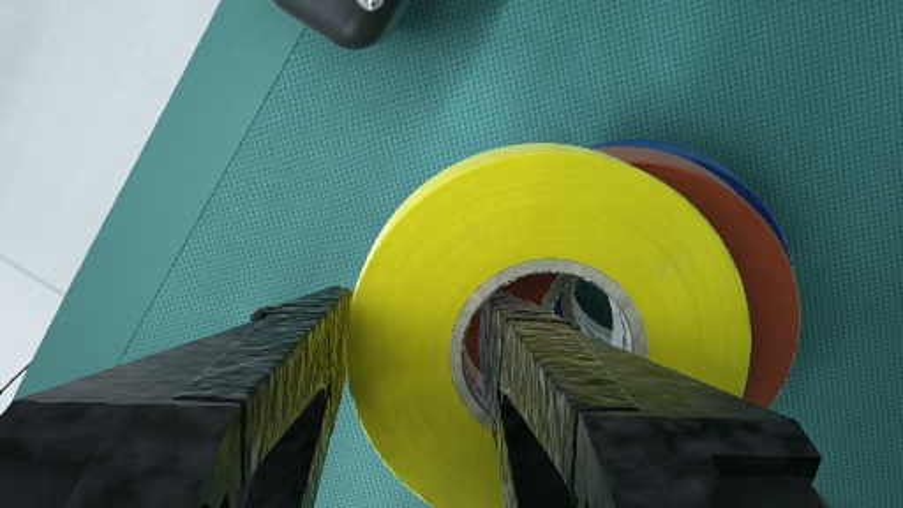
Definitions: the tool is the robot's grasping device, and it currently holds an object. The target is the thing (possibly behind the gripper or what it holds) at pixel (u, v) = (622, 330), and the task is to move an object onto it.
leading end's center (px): (537, 326)
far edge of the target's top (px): (640, 482)
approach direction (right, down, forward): [0.10, -0.28, 0.95]
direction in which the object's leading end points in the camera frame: [0.00, -0.21, 0.98]
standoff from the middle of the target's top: 0.8 cm
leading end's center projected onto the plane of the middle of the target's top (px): (537, 312)
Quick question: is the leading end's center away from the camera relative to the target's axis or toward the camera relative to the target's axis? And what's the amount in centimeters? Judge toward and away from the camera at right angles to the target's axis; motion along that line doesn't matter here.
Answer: toward, 0.7 cm
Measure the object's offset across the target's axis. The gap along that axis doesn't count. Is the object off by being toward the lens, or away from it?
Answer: Toward the lens, 7 mm.
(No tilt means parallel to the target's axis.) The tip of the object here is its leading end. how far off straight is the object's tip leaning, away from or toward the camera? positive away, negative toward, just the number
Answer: +4°
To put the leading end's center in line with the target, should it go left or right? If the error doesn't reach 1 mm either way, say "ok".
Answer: right
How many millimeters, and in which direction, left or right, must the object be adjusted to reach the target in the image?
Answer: 18 mm, right
